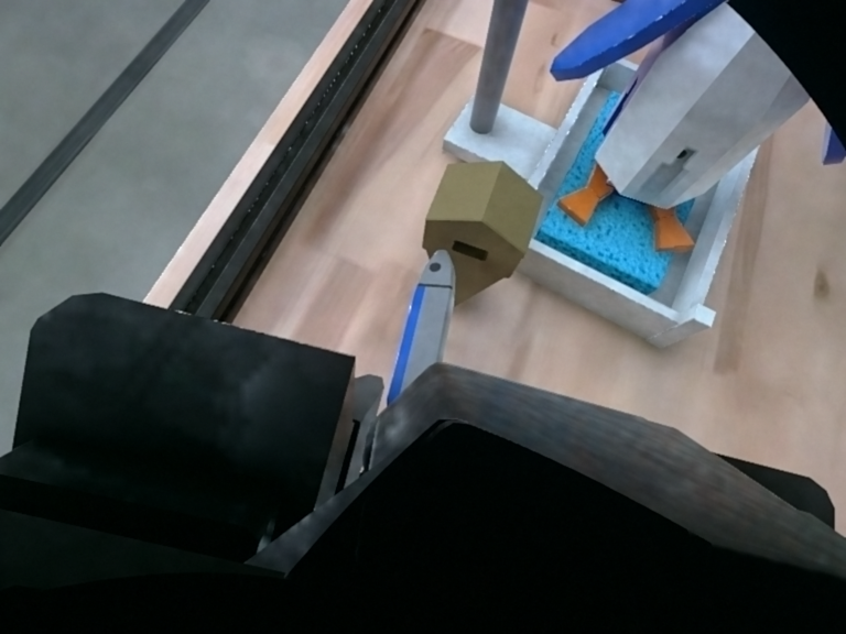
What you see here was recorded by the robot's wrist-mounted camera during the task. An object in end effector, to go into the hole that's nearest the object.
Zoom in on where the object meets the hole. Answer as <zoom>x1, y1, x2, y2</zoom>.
<zoom>340, 180, 540, 380</zoom>
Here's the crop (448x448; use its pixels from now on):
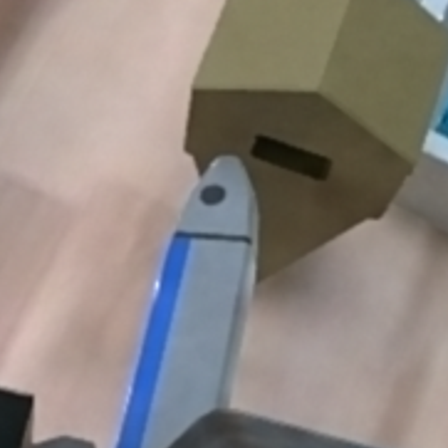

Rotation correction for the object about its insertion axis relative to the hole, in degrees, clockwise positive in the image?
+17

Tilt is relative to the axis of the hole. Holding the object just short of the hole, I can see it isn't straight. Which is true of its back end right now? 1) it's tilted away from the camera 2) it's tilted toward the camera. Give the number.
2

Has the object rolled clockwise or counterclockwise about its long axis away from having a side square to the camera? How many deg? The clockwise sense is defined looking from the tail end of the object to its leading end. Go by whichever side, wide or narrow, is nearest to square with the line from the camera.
15° counterclockwise
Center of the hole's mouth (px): [291, 158]
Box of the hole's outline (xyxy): [249, 132, 335, 182]
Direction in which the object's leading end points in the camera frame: [0.20, -0.85, 0.50]
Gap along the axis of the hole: 5.9 mm
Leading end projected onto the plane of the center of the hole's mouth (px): [244, 136]
